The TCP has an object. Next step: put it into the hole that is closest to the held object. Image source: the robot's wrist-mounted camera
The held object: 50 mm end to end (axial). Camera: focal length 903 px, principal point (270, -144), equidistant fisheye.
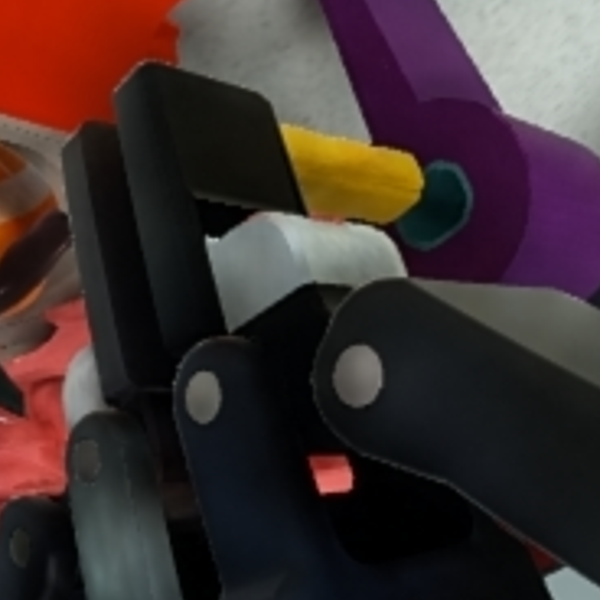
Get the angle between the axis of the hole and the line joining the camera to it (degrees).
35°

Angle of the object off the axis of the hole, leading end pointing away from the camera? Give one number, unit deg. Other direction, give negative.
-3

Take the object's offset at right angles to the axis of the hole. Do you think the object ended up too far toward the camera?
No

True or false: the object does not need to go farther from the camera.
True

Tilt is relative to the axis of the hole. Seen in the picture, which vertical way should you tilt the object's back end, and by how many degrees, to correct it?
Up, 2°

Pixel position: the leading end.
(399, 189)

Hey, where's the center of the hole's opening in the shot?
(432, 205)

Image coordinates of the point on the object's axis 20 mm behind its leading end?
(316, 173)

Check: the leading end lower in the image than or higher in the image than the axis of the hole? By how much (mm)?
Higher, 1.5 mm

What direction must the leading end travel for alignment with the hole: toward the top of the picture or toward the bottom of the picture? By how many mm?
Down, 1.5 mm

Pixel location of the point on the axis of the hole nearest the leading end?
(405, 199)
